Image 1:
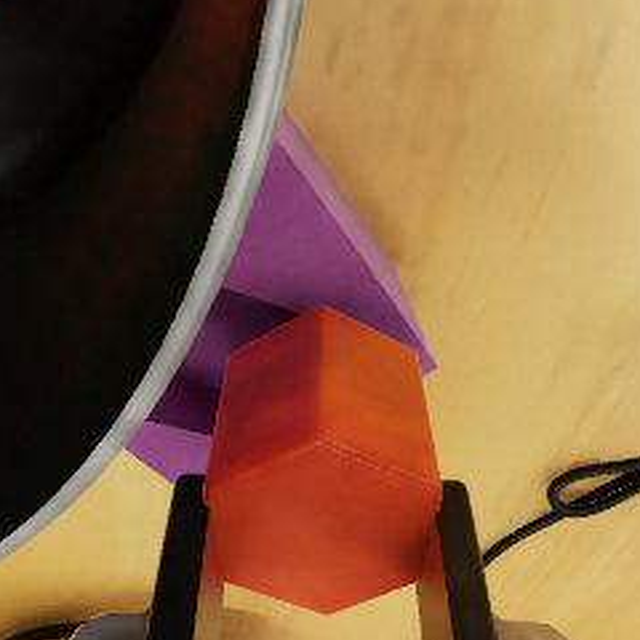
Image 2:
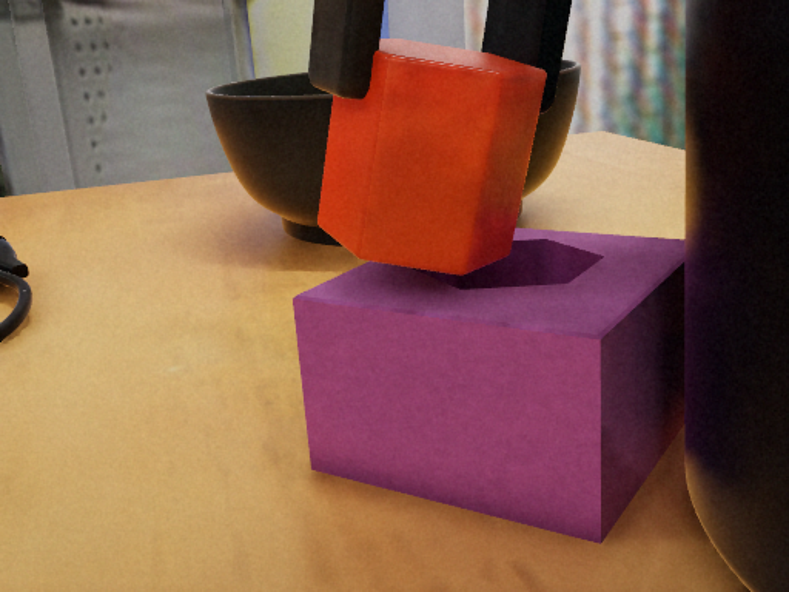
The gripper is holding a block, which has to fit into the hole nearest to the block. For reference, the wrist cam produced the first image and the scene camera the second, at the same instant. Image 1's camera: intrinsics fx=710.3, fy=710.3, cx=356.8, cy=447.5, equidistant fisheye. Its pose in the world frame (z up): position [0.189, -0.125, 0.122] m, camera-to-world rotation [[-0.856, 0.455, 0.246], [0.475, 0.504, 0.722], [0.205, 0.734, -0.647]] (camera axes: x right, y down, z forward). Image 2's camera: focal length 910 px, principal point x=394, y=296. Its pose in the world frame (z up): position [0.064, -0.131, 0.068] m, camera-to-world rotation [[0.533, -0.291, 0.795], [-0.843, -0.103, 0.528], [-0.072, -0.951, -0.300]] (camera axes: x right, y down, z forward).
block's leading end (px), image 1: x=323, y=394
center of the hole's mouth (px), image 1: x=215, y=368
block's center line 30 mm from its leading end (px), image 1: x=323, y=497
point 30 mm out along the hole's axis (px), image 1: x=227, y=480
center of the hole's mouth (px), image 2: x=506, y=262
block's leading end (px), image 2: x=413, y=241
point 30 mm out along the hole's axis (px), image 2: x=502, y=127
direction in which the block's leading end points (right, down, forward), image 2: [-0.15, 0.93, 0.35]
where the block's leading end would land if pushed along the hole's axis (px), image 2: x=415, y=276
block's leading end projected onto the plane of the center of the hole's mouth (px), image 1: x=317, y=369
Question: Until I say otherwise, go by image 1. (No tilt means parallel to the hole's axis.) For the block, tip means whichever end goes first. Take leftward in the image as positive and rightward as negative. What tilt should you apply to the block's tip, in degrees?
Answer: 9°
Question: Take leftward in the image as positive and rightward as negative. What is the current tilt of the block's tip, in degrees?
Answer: -9°
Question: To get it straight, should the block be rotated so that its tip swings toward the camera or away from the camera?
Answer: Toward the camera
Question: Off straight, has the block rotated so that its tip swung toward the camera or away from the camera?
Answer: Away from the camera
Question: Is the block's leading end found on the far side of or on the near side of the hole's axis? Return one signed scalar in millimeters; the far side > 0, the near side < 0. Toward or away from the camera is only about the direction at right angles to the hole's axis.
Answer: +5.4
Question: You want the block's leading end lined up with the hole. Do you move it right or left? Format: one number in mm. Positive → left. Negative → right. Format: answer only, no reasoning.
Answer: +20.8
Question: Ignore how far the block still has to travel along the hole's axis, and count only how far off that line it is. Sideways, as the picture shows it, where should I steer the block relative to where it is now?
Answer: Further left
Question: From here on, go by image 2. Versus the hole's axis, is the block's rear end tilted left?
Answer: no
